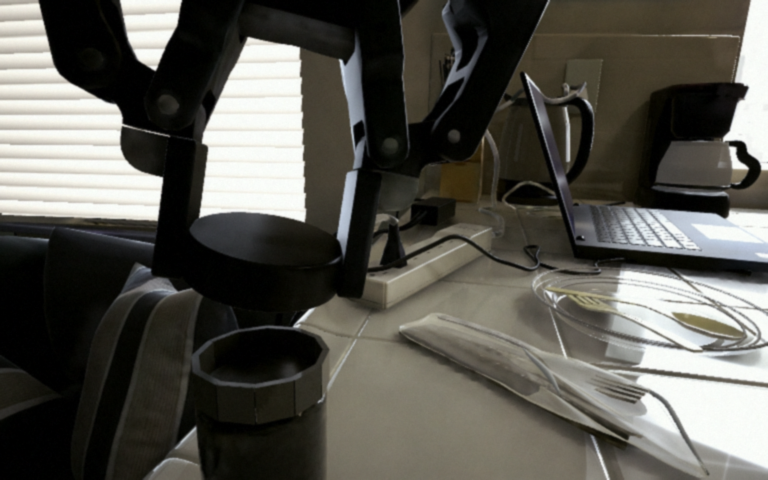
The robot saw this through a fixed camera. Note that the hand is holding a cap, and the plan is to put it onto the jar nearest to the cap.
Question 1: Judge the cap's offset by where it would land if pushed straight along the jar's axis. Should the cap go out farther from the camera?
No

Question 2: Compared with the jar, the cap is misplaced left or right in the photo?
Right

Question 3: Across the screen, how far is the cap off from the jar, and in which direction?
1 mm to the right

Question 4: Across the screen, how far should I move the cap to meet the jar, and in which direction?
1 mm to the left

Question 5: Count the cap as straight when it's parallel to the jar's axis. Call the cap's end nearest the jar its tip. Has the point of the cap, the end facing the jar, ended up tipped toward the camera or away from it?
Away from it

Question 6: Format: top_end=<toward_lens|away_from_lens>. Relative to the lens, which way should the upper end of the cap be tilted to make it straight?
top_end=away_from_lens

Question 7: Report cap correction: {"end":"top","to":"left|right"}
{"end":"top","to":"left"}

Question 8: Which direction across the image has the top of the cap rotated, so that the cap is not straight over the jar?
Right

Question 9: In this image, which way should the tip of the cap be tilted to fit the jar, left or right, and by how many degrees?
Right, 10 degrees
